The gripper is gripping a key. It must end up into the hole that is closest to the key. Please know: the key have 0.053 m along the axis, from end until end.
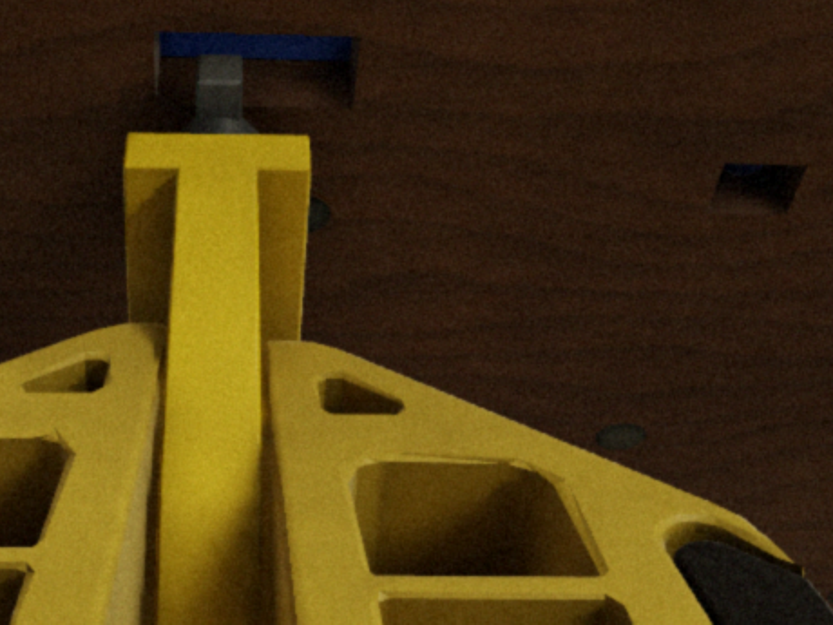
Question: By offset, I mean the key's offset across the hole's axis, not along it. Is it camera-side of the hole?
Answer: No.

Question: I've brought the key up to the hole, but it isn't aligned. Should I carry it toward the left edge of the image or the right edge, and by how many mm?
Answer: The right edge, 3.2 mm

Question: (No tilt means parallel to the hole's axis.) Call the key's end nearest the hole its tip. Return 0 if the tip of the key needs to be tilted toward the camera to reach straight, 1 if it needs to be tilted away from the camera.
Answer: 0

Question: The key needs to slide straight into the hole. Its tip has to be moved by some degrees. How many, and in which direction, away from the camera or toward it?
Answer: 7 degrees, toward the camera.

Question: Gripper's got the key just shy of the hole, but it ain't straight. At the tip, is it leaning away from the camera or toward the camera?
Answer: Away
